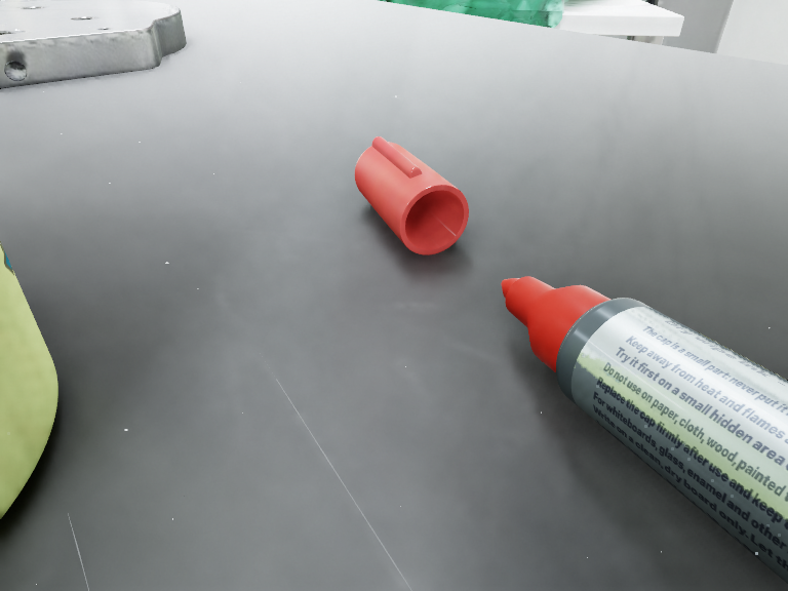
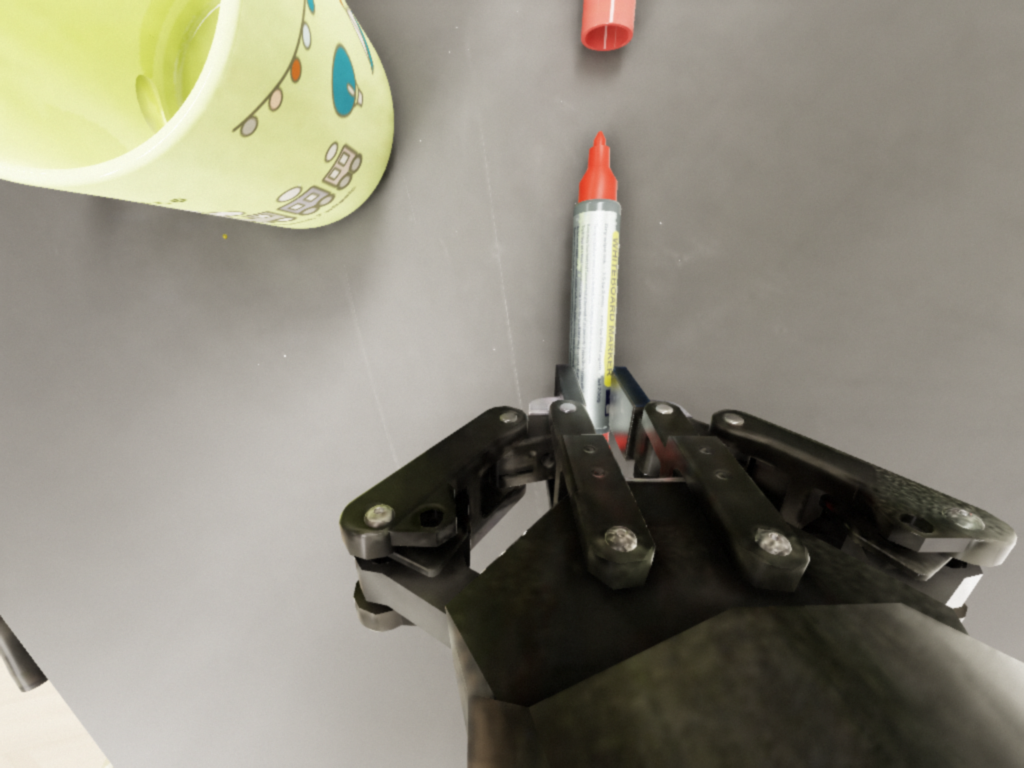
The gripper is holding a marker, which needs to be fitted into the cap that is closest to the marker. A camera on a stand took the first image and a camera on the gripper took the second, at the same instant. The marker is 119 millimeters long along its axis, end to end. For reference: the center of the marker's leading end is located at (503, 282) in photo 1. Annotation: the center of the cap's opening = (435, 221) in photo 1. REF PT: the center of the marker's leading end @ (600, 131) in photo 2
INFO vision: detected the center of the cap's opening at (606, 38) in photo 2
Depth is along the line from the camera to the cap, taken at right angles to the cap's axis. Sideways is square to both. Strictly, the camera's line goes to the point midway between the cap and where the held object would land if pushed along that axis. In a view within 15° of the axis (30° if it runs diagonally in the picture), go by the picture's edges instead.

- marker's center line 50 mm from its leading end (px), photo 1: (744, 446)
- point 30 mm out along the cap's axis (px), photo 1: (504, 286)
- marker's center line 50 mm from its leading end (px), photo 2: (594, 269)
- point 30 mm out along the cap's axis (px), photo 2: (599, 133)
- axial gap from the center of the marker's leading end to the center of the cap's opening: 29.4 mm
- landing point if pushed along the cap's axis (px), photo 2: (607, 37)
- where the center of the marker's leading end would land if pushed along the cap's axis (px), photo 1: (436, 219)
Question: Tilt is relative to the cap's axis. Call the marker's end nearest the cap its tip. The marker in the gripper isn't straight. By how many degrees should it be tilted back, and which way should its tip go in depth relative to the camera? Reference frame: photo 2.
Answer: 8°, tip toward the camera
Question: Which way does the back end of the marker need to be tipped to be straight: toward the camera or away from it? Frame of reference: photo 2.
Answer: The back end needs to be tipped away from the camera.
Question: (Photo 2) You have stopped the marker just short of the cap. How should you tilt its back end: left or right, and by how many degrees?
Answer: Left, 2°
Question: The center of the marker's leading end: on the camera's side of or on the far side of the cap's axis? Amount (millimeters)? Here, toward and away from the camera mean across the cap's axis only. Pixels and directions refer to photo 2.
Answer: camera's side, 0.5 mm
